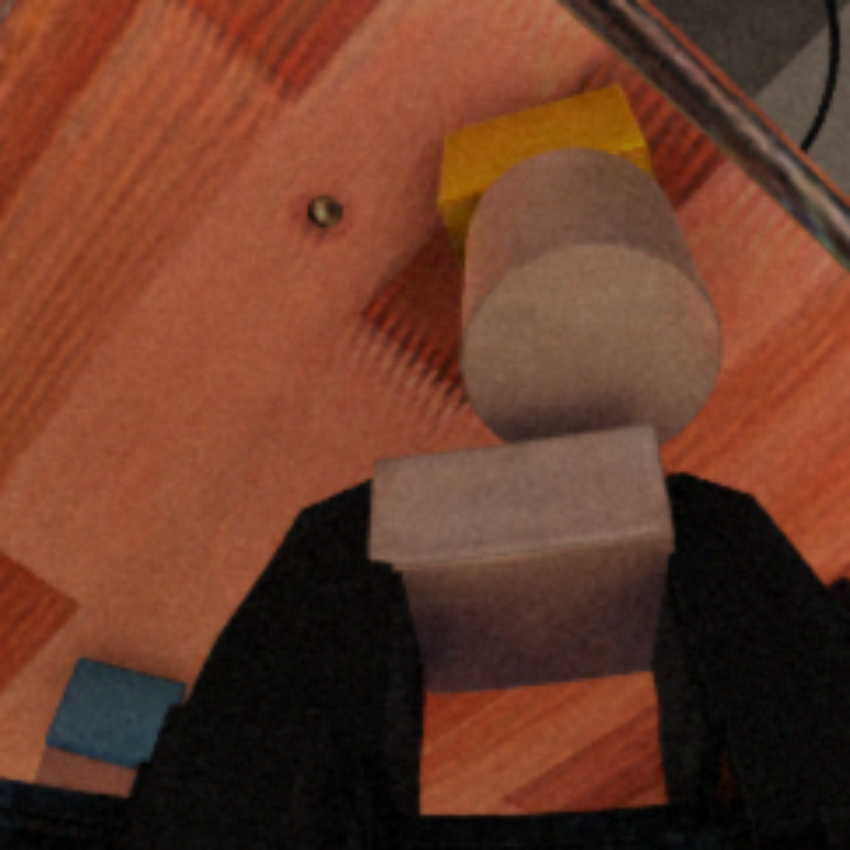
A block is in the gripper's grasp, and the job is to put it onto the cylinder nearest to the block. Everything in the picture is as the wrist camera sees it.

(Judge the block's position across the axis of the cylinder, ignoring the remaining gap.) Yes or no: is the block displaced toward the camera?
No
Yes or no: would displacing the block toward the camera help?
Yes
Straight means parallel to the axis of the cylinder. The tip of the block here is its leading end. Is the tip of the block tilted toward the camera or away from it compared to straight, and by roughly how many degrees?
Toward the camera, 12.1°
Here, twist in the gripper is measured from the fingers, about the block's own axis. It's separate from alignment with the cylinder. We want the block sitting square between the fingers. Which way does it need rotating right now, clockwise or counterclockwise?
It needs rotating clockwise, by 6.3°.
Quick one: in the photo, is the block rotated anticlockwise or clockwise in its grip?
It's rotated anticlockwise in its grip.
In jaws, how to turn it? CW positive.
+6.3°
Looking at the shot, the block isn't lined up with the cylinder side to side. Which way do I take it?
Right
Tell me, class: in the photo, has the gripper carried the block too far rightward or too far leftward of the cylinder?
It has carried it too far leftward.
